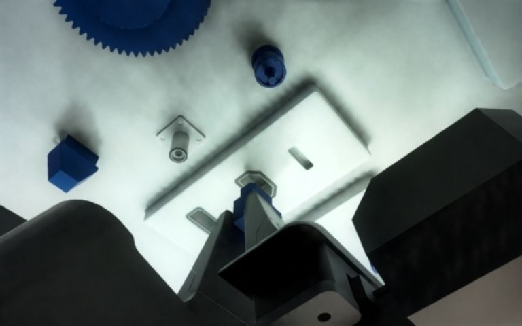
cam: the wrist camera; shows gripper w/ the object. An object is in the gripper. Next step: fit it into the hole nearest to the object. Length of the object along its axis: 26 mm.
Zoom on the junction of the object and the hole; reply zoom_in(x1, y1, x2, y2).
zoom_in(220, 140, 320, 240)
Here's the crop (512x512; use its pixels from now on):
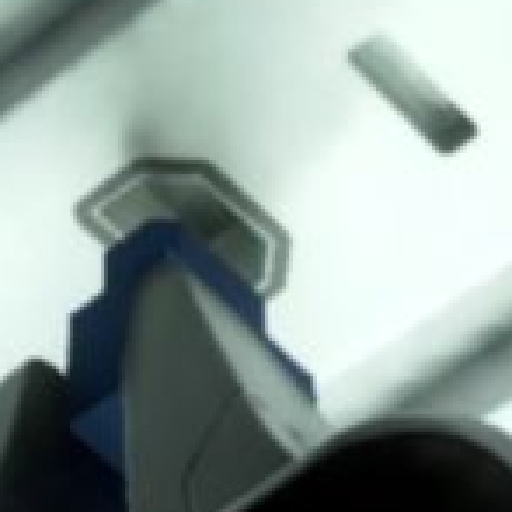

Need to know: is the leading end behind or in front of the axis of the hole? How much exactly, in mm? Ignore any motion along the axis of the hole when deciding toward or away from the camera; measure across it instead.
2 mm in front

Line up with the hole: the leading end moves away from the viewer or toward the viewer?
away

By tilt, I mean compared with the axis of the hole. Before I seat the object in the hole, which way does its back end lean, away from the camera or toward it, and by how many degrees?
Toward the camera, by 4 degrees.

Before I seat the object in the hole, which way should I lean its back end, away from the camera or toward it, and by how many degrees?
Away from the camera, by 4 degrees.
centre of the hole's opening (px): [194, 238]
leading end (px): [191, 282]
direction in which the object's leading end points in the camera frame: [-0.02, -0.53, 0.85]
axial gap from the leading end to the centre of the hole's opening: 9 mm
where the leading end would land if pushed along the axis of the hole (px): [185, 225]
